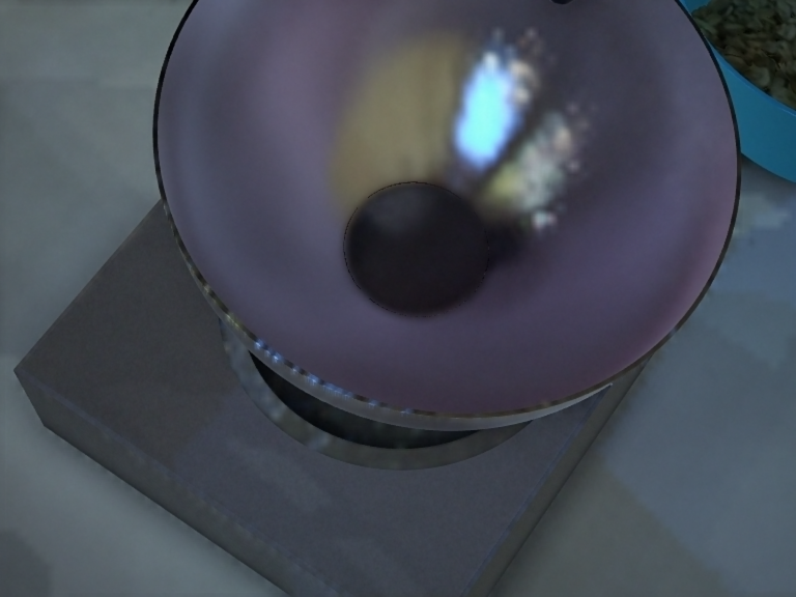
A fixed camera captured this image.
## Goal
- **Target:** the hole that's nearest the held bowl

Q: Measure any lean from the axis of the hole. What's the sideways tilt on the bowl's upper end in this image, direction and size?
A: Right, 6°
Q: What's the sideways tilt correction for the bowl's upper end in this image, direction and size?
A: Left, 6°
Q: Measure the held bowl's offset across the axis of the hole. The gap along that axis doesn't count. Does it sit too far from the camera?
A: Yes.
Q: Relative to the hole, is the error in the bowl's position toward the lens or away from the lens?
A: Away from the lens
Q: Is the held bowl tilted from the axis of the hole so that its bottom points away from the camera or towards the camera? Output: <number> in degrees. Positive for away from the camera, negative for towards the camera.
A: 5
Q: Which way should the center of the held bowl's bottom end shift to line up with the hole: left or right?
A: left
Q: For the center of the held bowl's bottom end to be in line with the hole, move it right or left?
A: left
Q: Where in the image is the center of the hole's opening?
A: (401, 296)
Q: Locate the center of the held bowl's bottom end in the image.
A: (417, 248)
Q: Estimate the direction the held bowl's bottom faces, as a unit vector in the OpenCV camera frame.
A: [-0.10, 0.35, 0.93]
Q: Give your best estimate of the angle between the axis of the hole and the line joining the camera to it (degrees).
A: 26°
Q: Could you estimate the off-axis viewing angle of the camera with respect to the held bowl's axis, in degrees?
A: 23°
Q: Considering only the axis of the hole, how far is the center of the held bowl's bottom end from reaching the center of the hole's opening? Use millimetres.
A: 14 mm
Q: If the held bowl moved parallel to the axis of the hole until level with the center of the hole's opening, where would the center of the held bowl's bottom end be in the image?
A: (417, 274)
